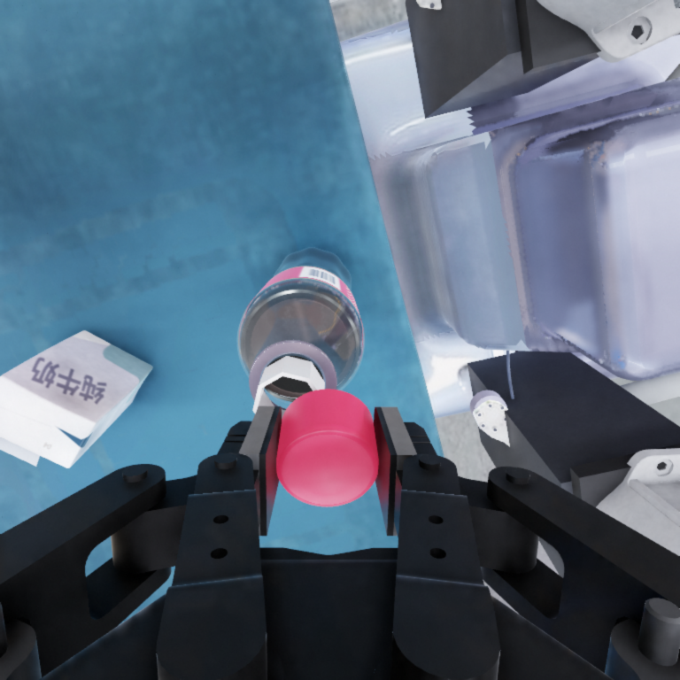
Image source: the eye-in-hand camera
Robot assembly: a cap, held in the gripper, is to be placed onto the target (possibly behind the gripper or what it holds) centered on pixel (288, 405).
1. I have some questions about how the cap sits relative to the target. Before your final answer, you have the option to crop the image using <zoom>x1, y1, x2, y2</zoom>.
<zoom>240, 290, 510, 560</zoom>
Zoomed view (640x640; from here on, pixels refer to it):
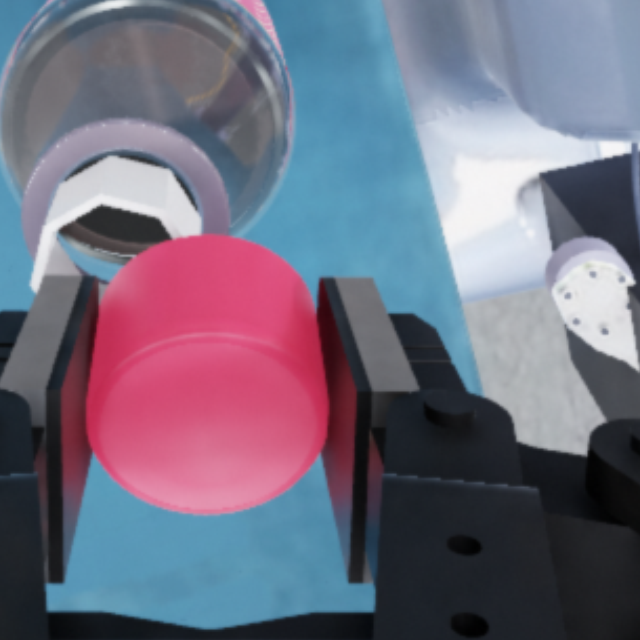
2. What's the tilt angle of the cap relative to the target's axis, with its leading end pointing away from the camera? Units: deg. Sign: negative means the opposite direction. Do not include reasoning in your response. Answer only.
-10
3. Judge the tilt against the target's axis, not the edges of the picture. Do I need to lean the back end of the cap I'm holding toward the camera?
Yes.
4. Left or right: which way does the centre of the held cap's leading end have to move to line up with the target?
Left
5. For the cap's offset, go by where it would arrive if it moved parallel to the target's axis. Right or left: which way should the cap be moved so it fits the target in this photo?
left
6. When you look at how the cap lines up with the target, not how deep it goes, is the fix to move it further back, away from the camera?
No
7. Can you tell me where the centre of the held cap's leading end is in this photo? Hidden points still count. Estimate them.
(207, 328)
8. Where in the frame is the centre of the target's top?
(114, 274)
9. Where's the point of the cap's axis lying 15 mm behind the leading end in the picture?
(207, 400)
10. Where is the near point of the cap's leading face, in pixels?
(220, 235)
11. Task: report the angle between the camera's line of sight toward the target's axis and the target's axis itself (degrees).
25
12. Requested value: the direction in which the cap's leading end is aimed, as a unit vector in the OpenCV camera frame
[-0.03, -0.45, 0.89]
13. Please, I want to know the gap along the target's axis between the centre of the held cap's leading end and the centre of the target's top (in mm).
12
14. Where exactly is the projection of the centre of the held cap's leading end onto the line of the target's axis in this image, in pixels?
(106, 312)
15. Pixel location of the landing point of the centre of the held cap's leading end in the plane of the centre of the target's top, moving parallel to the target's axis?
(208, 289)
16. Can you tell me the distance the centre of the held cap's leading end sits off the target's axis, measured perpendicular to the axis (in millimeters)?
14
